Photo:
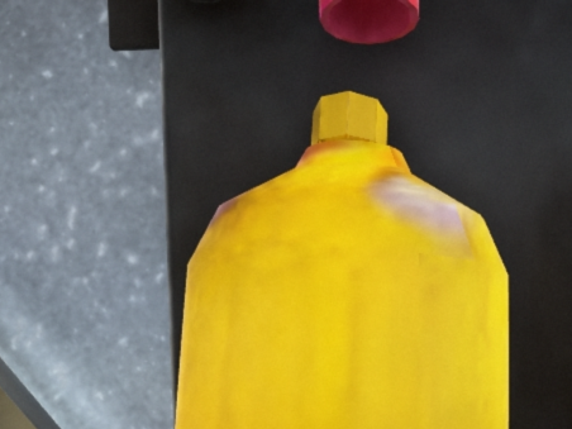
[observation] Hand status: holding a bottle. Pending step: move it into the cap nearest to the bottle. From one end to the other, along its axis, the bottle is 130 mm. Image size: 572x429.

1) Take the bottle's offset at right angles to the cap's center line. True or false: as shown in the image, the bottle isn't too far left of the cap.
False

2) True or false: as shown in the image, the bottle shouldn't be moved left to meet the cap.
True

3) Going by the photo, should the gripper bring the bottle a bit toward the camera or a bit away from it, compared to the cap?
A bit toward the camera, 2.6 mm.

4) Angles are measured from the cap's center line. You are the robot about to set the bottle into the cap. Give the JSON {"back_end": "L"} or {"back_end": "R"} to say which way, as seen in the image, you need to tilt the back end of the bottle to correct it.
{"back_end": "R"}

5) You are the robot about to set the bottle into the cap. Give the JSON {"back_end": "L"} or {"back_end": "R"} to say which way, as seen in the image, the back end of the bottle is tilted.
{"back_end": "L"}

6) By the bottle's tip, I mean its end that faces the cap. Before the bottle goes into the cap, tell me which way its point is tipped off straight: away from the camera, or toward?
Away

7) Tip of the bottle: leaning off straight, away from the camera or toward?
Away
